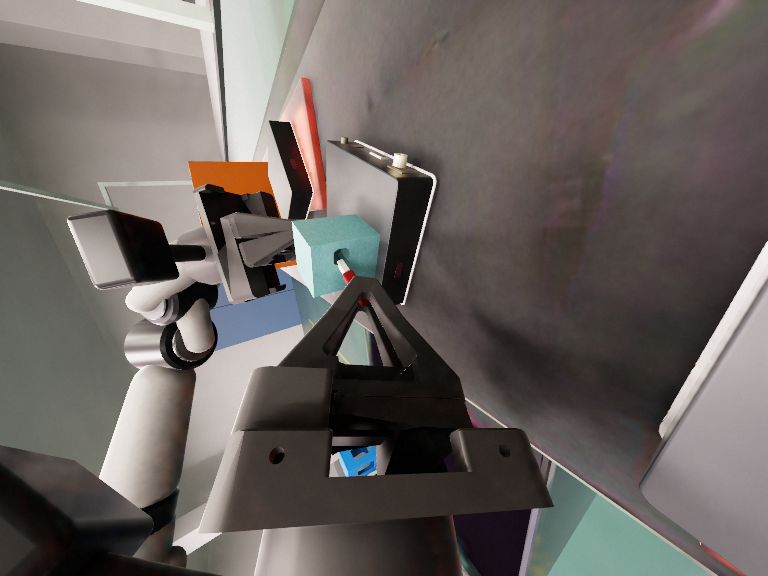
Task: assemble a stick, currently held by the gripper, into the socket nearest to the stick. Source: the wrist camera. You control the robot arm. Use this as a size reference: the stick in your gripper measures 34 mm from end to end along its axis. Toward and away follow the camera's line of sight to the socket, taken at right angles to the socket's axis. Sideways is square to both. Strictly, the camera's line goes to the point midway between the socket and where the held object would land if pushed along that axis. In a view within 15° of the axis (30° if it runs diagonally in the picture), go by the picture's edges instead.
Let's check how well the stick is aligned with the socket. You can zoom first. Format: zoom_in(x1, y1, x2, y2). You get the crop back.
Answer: zoom_in(300, 230, 400, 330)
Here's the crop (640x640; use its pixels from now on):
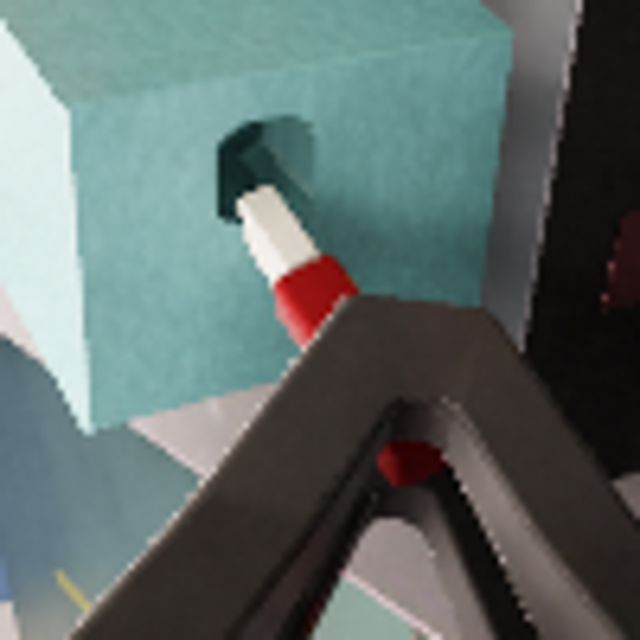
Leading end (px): (259, 216)
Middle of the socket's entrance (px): (266, 171)
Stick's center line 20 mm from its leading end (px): (354, 354)
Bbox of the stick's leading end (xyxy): [237, 182, 280, 249]
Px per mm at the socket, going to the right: 10.1
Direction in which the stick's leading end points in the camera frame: [-0.53, -0.69, 0.49]
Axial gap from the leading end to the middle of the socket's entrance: 1 mm
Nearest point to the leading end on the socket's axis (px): (271, 177)
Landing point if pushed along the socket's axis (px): (254, 210)
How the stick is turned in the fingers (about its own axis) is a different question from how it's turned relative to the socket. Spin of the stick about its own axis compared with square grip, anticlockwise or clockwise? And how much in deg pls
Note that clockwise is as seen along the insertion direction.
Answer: 14° anticlockwise
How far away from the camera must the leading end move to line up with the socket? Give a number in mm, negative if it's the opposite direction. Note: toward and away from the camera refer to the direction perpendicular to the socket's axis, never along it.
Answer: -3
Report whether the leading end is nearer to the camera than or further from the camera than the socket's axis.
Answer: Further
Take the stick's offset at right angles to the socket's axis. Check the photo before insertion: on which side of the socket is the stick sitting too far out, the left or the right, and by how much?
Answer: The left, 3 mm
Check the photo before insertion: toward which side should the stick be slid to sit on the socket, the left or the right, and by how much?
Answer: The right, 3 mm
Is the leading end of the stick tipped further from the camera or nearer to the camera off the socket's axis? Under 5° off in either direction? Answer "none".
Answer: Nearer
